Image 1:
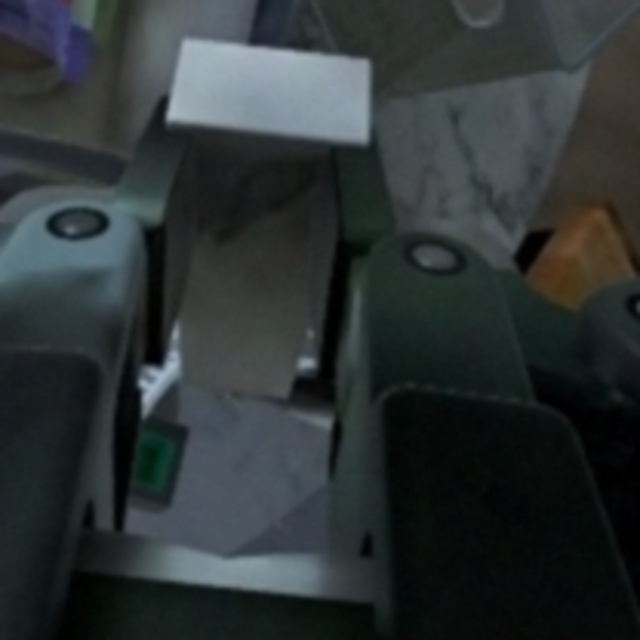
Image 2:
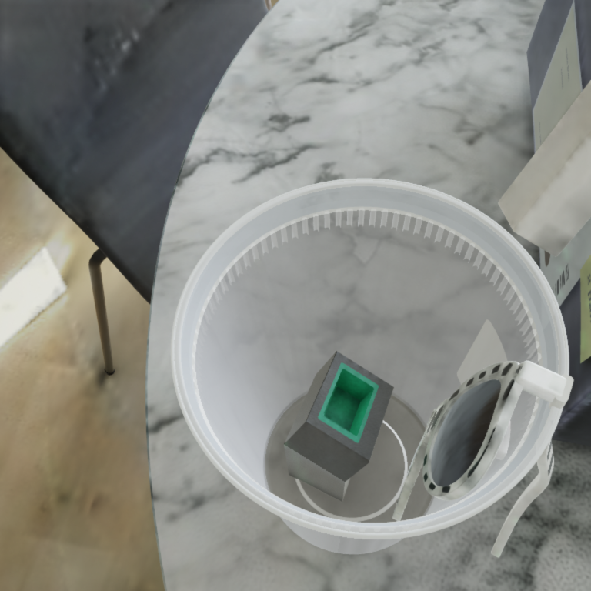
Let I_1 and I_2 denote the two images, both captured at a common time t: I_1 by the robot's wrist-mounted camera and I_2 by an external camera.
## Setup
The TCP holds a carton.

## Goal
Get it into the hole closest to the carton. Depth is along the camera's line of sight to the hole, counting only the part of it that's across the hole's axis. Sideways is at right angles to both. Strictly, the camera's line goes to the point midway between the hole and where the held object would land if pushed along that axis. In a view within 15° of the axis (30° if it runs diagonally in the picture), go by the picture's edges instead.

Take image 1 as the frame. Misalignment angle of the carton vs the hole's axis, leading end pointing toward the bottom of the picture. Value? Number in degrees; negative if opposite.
3
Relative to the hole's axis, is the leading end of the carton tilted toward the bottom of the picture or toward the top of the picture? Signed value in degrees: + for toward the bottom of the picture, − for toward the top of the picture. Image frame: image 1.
3
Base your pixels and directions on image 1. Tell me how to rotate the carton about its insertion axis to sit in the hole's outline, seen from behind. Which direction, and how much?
Clockwise, 5 degrees
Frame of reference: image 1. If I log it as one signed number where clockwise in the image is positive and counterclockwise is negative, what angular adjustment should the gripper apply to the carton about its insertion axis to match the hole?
5°
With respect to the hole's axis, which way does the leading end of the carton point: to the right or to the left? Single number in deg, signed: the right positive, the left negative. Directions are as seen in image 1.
19
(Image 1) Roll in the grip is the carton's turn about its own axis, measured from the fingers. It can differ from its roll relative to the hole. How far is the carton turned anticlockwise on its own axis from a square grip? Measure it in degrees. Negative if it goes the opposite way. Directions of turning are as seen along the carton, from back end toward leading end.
-1
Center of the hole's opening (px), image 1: (128, 453)
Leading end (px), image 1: (237, 363)
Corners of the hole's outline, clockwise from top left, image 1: (100, 421), (167, 443), (156, 486), (87, 464)
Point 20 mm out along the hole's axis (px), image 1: (142, 442)
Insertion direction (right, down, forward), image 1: [-0.37, 0.44, 0.82]
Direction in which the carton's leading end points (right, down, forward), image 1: [-0.04, 0.53, 0.85]
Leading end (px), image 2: (525, 229)
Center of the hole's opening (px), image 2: (349, 401)
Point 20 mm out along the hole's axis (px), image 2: (373, 377)
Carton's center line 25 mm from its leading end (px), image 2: (582, 157)
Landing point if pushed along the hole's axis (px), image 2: (350, 400)
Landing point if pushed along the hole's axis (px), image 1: (127, 453)
